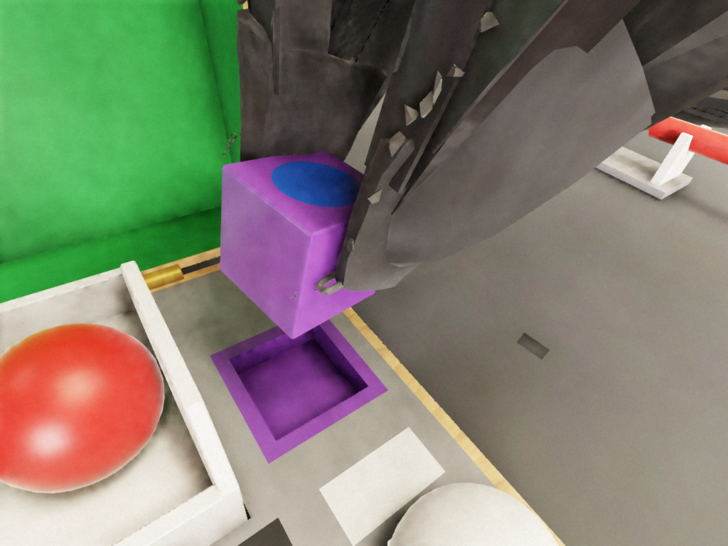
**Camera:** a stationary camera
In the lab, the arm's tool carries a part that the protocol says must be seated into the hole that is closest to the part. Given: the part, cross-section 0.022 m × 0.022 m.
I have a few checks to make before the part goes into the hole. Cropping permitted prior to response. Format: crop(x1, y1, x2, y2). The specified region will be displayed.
crop(40, 116, 470, 546)
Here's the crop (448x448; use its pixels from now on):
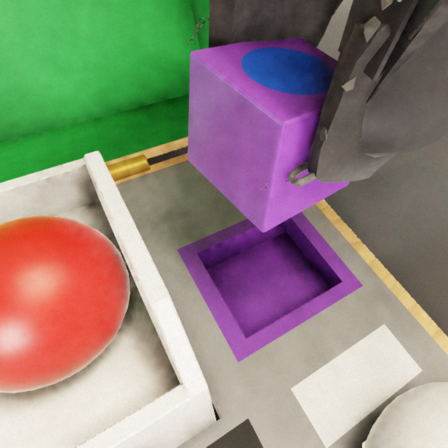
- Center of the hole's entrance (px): [269, 267]
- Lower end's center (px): [270, 173]
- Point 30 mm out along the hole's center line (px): [269, 176]
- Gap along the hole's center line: 31 mm
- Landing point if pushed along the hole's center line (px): [270, 267]
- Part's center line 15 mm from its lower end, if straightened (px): [270, 108]
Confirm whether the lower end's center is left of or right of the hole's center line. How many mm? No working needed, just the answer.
0 mm
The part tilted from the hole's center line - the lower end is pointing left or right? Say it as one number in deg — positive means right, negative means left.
-8
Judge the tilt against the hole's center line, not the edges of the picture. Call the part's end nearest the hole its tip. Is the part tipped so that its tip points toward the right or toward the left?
Its tip points toward the left.
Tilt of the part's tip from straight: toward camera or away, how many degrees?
Toward, 3°
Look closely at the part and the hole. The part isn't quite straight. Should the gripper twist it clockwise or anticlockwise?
clockwise
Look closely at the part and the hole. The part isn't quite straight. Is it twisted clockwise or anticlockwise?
anticlockwise
